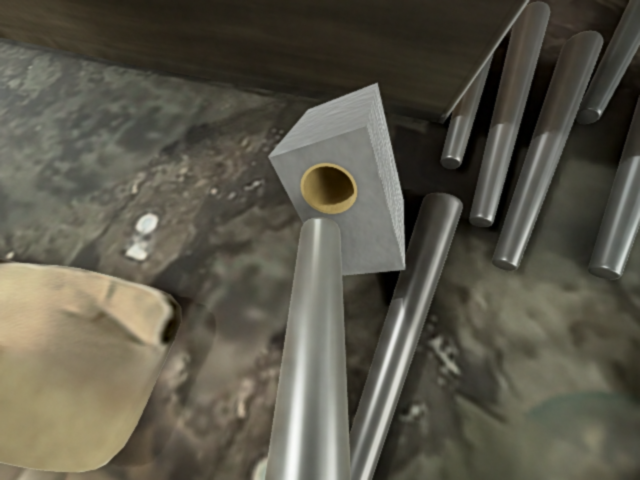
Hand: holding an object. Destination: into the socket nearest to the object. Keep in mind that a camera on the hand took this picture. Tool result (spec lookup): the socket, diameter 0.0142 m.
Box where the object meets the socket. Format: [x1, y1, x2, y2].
[160, 90, 440, 370]
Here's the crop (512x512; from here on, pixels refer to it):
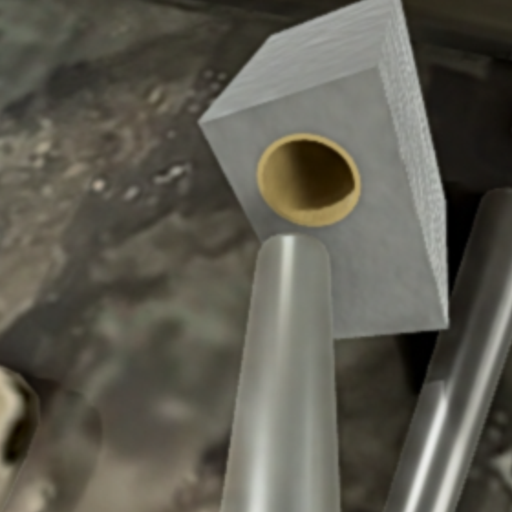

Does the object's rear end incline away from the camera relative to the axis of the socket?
Yes

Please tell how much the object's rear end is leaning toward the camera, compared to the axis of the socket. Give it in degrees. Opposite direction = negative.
-8

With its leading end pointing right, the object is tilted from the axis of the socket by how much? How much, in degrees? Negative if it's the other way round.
-13

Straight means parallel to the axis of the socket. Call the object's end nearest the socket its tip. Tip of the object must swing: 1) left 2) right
2

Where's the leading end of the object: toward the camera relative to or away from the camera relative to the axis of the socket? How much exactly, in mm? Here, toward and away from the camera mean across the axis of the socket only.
6 mm away

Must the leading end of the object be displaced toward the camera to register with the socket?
Yes

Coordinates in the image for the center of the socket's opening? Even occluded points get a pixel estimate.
(307,183)

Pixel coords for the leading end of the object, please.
(293,253)

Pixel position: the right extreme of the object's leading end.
(328,259)

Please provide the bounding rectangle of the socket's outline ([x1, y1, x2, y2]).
[262, 139, 354, 221]

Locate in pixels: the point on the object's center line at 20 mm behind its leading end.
(287,381)

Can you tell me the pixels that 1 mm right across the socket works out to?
6.6

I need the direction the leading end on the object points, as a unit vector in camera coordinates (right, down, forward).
[0.04, -0.80, 0.60]

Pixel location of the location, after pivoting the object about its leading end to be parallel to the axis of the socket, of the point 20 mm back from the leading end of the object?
(256,361)

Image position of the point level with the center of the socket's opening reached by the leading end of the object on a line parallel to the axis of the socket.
(306,217)
